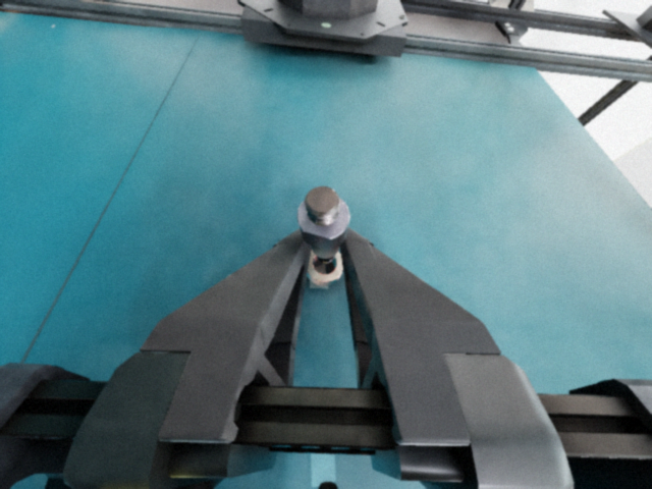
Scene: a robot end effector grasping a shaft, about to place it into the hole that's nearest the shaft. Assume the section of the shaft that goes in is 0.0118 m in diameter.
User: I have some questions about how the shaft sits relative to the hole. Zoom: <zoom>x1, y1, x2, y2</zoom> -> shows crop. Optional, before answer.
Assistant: <zoom>260, 180, 370, 290</zoom>
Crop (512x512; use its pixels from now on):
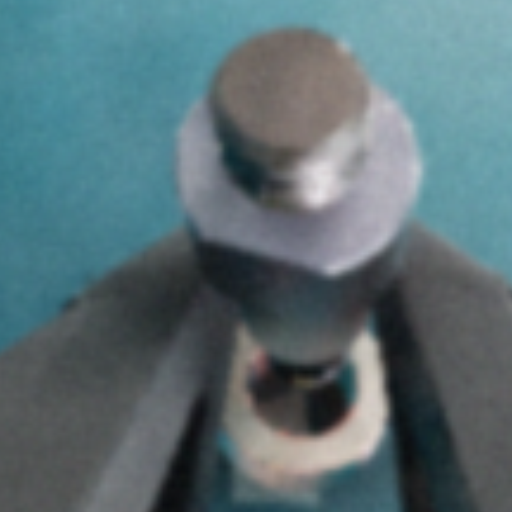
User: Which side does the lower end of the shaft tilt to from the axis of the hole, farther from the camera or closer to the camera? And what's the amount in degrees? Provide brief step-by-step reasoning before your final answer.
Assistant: Lower end at (309, 347)
50 mm back along its center line: (298, 190)
If it were straight, that would be at (360, 119)
The difference has a component of 77.2 px closer to the camera
At about 9.52 px/mm, that's 77.2 / 9.52 = 8.1 mm
Its rear end leans asin(8.1 / 50) = 9° that way, so its lower end points farther from the camera
So: Farther, 9°
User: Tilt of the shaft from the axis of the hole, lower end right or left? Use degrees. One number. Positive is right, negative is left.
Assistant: +4
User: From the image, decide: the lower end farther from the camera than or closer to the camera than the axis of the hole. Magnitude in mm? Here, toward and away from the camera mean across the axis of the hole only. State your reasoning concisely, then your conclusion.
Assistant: Lower end at (309, 347), hole at (302, 384)
Gap along the axis ≈ 7.1 mm
Pushed straight in, it lands at (304, 367)
Its miss has a component of 16.5 px farther from the camera
Scale that way ≈ 6.68 px/mm
Offset = 16.5 / 6.68 = 2.5 mm
So: Farther, 2.5 mm
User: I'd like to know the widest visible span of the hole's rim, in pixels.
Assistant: 111 px
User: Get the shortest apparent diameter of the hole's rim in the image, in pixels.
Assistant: 102 px
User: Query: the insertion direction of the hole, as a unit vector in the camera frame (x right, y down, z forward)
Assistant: [-0.09, 0.44, 0.89]
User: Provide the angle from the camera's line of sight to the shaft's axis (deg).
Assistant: 16°
